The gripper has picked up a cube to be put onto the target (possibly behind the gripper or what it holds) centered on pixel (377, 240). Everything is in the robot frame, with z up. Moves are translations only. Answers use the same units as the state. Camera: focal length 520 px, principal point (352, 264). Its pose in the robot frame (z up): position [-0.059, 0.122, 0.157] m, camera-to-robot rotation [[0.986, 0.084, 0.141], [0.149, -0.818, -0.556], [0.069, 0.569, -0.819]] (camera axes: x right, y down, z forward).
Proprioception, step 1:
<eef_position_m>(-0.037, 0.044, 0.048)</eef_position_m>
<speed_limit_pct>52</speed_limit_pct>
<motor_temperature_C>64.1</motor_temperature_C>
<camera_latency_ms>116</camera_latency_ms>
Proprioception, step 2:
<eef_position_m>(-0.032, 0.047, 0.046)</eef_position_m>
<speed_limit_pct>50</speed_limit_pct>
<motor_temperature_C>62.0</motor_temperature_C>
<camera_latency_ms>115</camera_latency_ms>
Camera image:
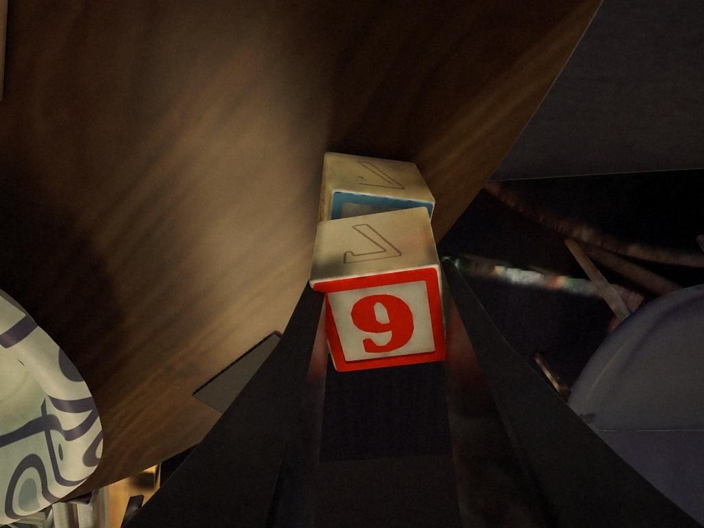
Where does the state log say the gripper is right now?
(-0.032, 0.047, 0.046)
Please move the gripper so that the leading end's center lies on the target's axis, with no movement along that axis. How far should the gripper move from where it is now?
(-0.001, 0.002, 0.000)
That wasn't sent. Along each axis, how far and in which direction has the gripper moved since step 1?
(0.005, 0.003, -0.002)
